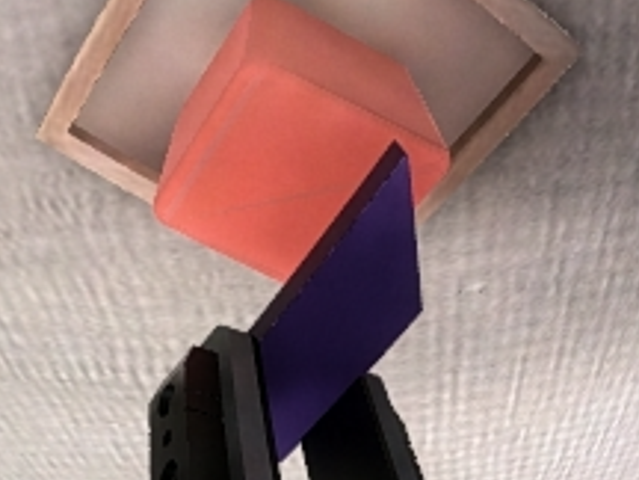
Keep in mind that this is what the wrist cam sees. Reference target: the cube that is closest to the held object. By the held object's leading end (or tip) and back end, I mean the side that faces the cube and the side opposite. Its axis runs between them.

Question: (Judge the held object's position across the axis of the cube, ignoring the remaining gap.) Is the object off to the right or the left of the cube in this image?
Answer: The right

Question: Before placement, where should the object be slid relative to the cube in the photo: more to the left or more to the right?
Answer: It should be slid more to the left.

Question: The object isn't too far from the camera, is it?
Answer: Yes, it is.

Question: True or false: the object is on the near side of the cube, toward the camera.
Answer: False

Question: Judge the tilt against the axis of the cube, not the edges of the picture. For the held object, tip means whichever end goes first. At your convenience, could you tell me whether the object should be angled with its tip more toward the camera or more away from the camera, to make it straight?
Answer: Toward

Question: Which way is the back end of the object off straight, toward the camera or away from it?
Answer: Toward the camera, by 4°.

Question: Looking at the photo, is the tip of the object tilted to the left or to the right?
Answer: To the left.
